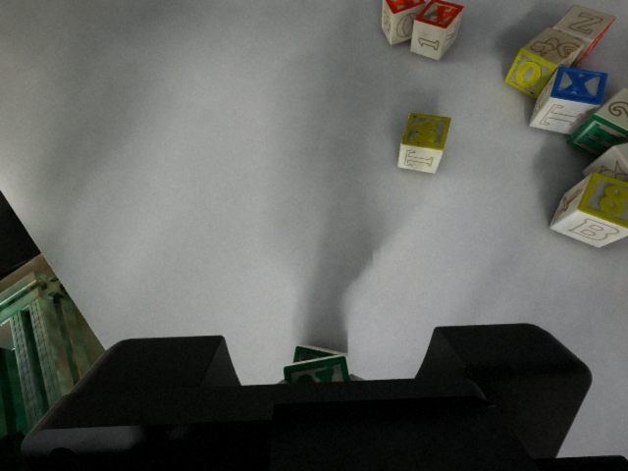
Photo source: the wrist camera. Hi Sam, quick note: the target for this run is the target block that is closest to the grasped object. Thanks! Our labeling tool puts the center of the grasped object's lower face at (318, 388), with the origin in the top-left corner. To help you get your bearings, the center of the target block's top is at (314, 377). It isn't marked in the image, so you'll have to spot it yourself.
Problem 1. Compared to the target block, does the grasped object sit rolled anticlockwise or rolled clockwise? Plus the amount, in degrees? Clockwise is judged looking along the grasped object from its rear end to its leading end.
20° anticlockwise
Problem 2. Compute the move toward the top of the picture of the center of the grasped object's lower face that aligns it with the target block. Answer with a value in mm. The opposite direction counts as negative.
4.5
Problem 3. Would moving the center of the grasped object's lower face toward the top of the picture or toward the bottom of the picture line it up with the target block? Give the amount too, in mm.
4.5 mm up
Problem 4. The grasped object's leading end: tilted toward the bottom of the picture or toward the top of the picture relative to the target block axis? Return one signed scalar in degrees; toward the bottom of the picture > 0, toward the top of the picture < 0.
1
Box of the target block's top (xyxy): [284, 345, 344, 414]
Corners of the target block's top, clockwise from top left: (295, 345), (344, 355), (336, 414), (284, 400)
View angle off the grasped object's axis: 7°
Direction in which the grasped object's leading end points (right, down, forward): [0.00, 0.37, 0.93]
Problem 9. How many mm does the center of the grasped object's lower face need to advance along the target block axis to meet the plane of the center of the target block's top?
Can't tell exactly when looking along the axis: about 2 to 21 mm. A side view would settle it.
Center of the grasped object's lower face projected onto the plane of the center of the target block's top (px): (320, 386)
